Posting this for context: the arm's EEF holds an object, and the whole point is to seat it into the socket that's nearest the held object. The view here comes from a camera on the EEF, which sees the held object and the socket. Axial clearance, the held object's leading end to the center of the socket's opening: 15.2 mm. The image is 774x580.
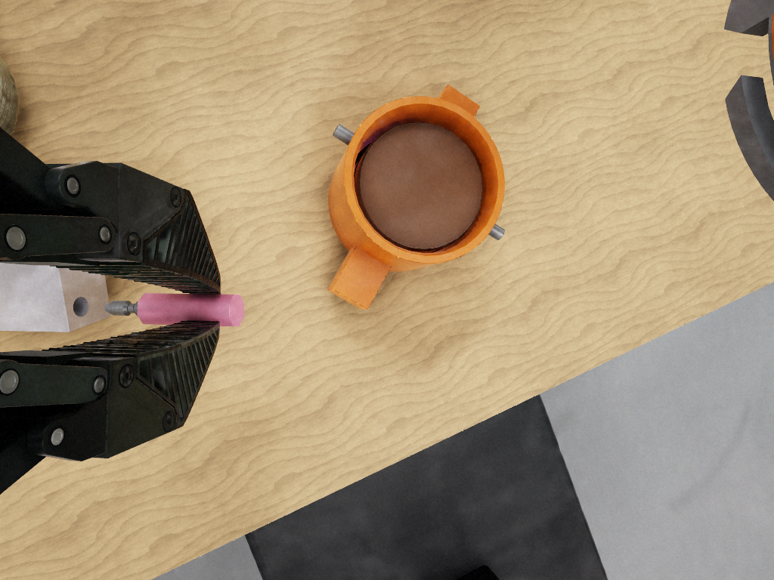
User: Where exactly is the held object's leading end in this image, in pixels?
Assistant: [106, 307]
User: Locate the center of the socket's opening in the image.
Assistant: [81, 306]
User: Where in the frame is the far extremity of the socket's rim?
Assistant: [88, 306]
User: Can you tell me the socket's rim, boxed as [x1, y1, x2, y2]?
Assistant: [73, 296, 88, 316]
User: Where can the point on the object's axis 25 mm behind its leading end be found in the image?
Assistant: [163, 309]
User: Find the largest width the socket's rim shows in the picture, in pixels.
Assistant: 20
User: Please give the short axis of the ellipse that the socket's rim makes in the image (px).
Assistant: 15
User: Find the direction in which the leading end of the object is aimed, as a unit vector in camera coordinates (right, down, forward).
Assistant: [-0.98, -0.01, 0.19]
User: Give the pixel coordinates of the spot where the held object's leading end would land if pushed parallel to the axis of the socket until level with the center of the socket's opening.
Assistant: [73, 307]
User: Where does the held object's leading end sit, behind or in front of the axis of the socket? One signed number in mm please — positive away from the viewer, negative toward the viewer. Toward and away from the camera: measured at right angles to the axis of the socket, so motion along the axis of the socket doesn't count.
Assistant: -4
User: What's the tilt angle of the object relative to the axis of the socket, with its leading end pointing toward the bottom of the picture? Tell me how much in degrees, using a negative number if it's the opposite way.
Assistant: -1
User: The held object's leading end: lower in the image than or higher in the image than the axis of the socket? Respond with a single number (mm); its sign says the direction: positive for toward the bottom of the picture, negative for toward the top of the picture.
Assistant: 0
